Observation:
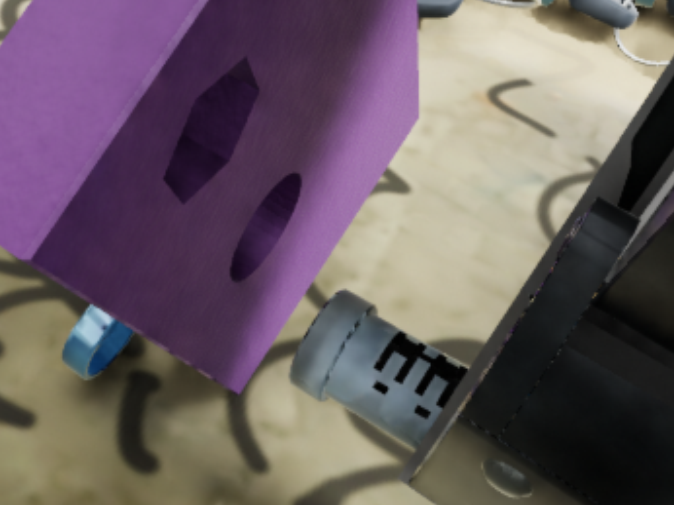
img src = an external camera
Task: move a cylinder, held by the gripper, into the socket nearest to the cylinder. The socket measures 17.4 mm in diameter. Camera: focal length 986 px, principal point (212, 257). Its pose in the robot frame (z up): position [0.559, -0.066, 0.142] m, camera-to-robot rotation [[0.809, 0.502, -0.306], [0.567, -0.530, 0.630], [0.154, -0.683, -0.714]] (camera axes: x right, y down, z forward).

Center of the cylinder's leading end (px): (317, 335)
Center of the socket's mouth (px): (266, 228)
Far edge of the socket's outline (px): (279, 238)
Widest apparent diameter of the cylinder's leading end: 110 px
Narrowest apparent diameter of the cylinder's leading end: 23 px
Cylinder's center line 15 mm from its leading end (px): (417, 394)
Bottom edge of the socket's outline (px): (233, 281)
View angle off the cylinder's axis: 78 deg
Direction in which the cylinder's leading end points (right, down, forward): [-0.82, -0.47, 0.33]
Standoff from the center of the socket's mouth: 14.3 mm
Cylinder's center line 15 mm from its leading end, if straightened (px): (416, 397)

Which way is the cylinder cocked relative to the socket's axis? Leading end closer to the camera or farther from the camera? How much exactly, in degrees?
Farther, 1 deg

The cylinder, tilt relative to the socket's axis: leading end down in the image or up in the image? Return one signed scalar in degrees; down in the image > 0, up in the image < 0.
+2

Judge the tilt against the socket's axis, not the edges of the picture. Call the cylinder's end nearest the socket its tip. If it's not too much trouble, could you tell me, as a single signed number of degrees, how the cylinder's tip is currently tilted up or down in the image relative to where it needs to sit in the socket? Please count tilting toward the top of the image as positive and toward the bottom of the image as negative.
-2°

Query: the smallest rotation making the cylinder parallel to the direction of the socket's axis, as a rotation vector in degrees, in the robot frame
[0, 2, 0]

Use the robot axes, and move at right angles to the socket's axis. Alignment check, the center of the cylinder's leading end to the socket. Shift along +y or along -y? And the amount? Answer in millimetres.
+y, 8.1 mm

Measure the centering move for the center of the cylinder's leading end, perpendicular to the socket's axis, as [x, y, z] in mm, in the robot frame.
[0.0, 8.1, 4.3]
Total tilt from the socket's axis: 2 deg
